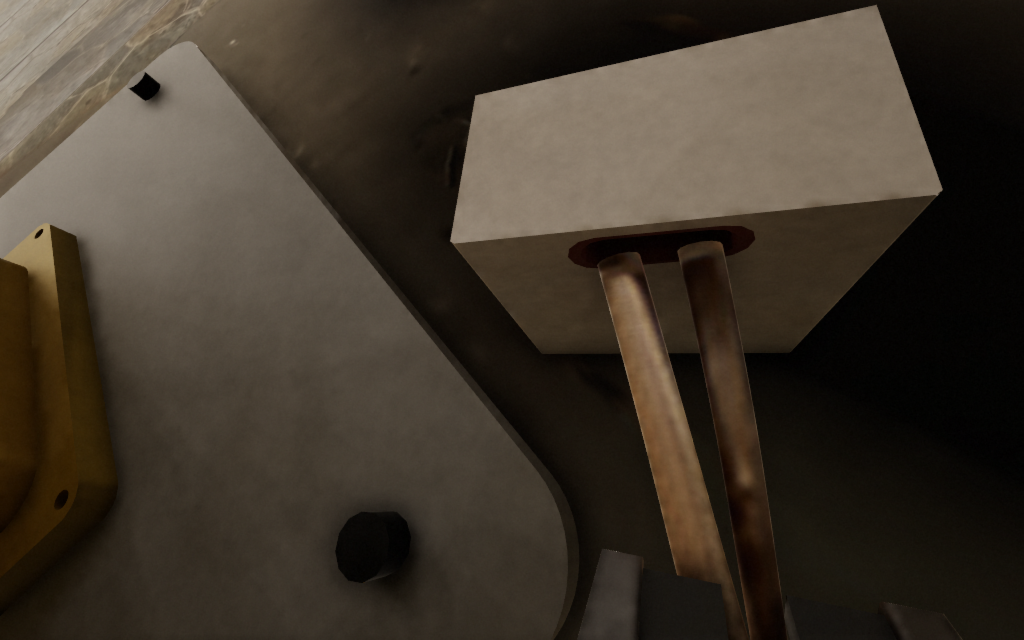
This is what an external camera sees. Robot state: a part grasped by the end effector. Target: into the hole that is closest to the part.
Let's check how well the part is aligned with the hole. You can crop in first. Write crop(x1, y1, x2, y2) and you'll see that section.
crop(430, 80, 990, 640)
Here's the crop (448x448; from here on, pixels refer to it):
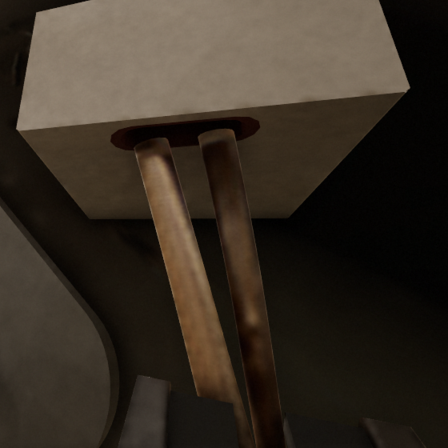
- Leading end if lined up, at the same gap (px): (179,137)
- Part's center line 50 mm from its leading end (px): (240,385)
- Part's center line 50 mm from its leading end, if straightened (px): (191,380)
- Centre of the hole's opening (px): (179,135)
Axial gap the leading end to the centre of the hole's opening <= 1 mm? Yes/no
Yes
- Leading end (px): (181,137)
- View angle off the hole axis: 59°
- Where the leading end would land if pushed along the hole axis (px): (181,135)
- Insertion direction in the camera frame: [0.09, -0.93, 0.36]
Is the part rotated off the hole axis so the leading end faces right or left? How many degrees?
Left, 8°
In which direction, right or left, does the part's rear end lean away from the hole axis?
Right
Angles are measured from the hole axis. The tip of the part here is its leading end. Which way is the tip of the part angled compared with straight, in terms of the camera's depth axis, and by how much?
Away from the camera, 6°
